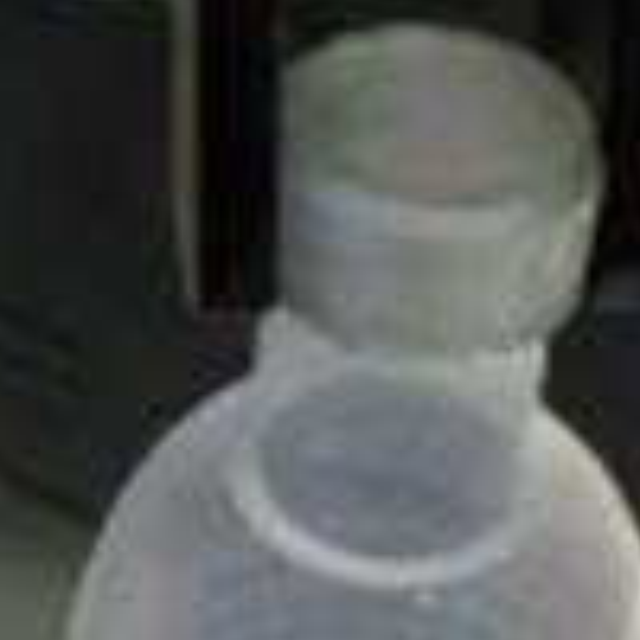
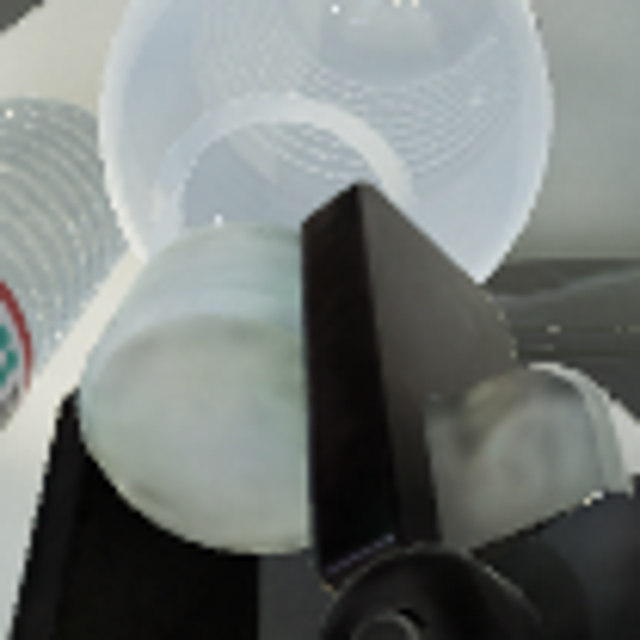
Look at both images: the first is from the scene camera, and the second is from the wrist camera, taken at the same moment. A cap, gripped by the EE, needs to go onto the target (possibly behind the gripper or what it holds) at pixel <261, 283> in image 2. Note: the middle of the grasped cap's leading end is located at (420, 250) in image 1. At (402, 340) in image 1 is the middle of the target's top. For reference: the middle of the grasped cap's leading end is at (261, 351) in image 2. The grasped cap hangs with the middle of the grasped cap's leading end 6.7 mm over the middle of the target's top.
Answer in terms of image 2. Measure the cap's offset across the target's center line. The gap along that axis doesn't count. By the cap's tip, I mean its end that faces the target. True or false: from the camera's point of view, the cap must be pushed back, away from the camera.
False
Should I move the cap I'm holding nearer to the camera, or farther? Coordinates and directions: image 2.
I should move it nearer.
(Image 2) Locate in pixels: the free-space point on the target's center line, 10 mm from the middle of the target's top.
(241, 334)
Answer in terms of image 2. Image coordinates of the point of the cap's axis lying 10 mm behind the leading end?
(239, 412)
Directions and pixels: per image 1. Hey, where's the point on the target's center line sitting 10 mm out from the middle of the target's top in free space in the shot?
(412, 250)
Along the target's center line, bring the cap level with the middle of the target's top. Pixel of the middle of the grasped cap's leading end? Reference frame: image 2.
(273, 316)
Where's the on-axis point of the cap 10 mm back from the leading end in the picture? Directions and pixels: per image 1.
(431, 155)
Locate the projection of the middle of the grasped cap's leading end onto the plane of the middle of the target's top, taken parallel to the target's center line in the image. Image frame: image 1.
(413, 310)
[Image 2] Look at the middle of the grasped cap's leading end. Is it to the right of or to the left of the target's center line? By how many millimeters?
2 mm right
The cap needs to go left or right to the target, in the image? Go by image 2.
Left
